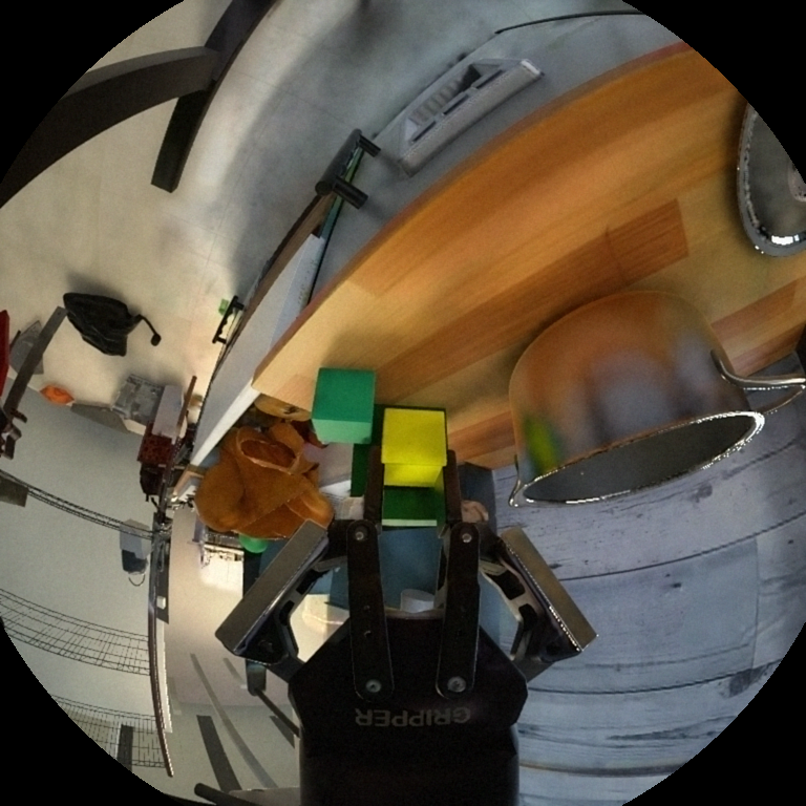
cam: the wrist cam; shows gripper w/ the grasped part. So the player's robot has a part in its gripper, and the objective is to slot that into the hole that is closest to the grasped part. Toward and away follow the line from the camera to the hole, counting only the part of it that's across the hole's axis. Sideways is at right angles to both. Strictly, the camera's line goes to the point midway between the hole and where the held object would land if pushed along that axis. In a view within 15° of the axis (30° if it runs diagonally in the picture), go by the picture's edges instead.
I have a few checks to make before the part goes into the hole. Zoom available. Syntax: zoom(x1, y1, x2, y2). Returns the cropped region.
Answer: zoom(370, 400, 490, 520)
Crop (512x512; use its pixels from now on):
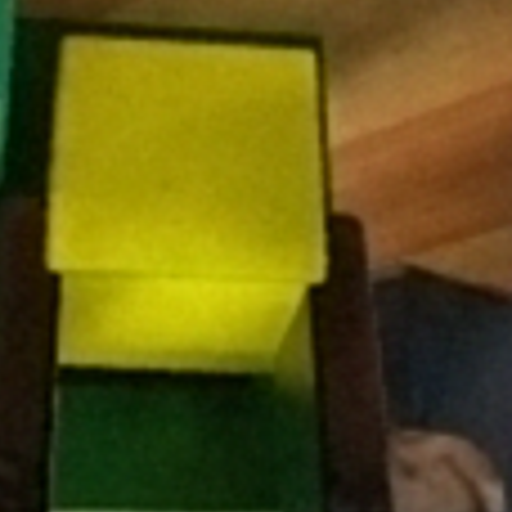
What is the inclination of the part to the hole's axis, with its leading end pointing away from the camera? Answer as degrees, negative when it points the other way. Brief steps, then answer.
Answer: Leading end at [164, 262]
20 mm back along its center line: [180, 191]
If it were straight, that would be at [188, 208]
The difference has a component of 12.7 px away from the camera
At about 8.15 px/mm, that's 12.7 / 8.15 = 1.6 mm
Its rear end leans asin(1.6 / 20) = 5° that way, so its leading end points towards the camera
So: -5
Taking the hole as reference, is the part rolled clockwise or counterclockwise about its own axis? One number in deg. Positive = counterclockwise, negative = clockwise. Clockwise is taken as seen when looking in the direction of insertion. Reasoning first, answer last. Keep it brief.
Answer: Across its leading end, its midline runs from [49, 256] to [278, 267]
Matched to the hole, that would run from [48, 259] to [278, 265]
So it's rolled about 2° clockwise
So: -2
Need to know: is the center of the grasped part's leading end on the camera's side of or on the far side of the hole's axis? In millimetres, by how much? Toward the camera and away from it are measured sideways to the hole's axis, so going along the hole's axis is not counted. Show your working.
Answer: Leading end at [164, 262], hole at [160, 274]
Gap along the axis ≈ 6.7 mm
Pushed straight in, it lands at [157, 278]
Its miss has a component of 4.9 px towards the camera
Scale that way ≈ 7.18 px/mm
Offset = 4.9 / 7.18 = 0.7 mm
So: 0.7 mm to the camera's side
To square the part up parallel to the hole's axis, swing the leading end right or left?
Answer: left
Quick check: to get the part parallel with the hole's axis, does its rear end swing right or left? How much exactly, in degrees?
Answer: 5 degrees right
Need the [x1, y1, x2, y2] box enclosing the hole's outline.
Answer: [39, 160, 278, 390]
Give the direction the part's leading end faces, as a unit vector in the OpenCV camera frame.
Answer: [-0.07, 0.57, 0.82]
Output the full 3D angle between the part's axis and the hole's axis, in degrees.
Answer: 7
